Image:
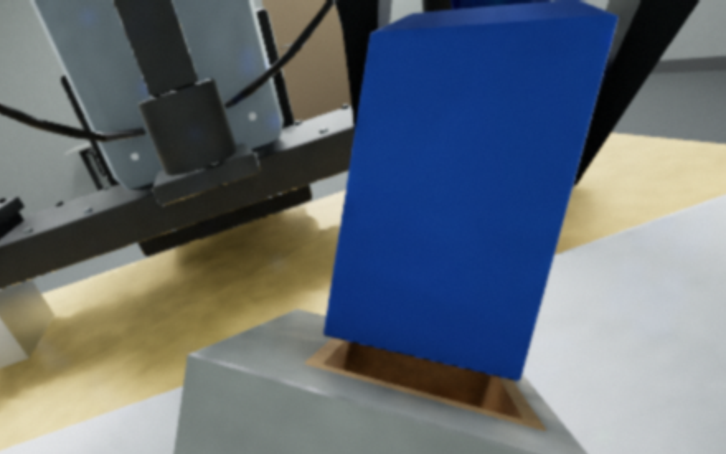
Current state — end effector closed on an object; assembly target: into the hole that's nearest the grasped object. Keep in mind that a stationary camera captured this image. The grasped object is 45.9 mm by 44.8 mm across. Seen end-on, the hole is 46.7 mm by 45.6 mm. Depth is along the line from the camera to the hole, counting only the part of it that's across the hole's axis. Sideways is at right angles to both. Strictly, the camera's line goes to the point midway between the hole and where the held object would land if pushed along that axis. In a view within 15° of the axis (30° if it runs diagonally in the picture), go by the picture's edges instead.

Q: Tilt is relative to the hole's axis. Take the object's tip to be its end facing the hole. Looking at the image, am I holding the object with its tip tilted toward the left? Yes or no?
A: No
